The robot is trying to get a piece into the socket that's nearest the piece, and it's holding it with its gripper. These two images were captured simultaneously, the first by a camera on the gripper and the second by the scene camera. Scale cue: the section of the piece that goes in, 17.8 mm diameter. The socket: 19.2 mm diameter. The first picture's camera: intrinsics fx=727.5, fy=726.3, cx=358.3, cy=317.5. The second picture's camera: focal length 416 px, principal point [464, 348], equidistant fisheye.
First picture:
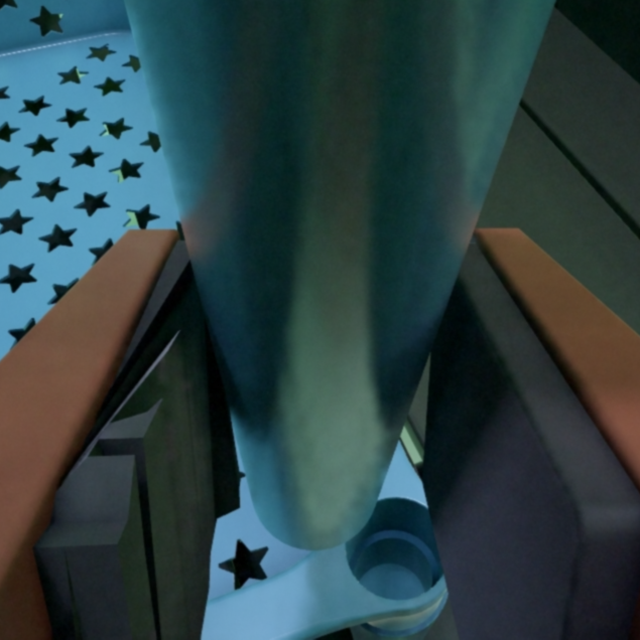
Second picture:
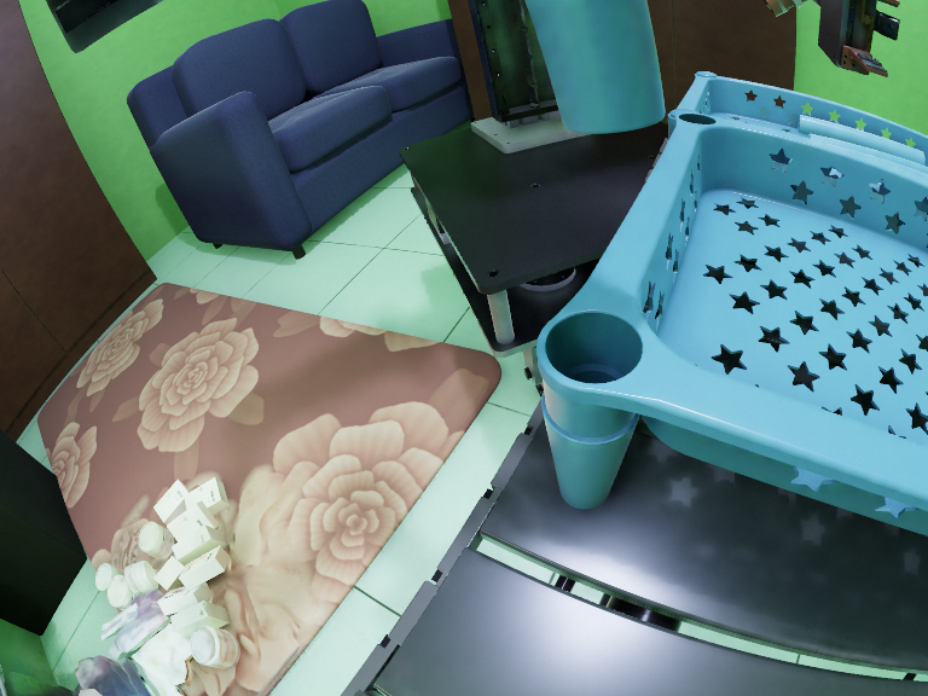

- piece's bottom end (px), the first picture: [314, 489]
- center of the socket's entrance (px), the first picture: [397, 546]
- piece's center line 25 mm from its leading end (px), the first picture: [318, 419]
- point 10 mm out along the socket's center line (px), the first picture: [399, 526]
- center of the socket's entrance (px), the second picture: [594, 343]
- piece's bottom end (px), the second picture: [614, 122]
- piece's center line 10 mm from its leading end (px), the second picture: [603, 65]
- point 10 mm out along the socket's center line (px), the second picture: [594, 305]
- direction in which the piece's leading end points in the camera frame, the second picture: [0.31, 0.69, 0.65]
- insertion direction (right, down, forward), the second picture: [0.21, 0.68, 0.70]
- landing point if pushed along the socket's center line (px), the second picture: [615, 298]
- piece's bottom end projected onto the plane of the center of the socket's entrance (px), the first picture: [324, 576]
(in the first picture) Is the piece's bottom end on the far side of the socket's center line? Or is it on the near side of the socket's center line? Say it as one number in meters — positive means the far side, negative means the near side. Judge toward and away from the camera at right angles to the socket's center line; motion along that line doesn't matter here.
-0.0059
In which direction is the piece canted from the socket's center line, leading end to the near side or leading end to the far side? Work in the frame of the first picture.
far side
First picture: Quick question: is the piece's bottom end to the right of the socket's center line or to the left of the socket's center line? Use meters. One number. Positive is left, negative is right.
0.0134
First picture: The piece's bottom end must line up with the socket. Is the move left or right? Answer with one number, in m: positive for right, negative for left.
0.0134
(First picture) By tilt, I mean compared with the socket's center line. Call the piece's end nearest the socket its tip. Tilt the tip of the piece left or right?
Right
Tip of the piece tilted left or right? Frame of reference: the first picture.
Left
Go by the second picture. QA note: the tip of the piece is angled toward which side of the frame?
Right
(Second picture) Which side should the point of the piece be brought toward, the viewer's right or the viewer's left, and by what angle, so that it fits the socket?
The viewer's left, 7°
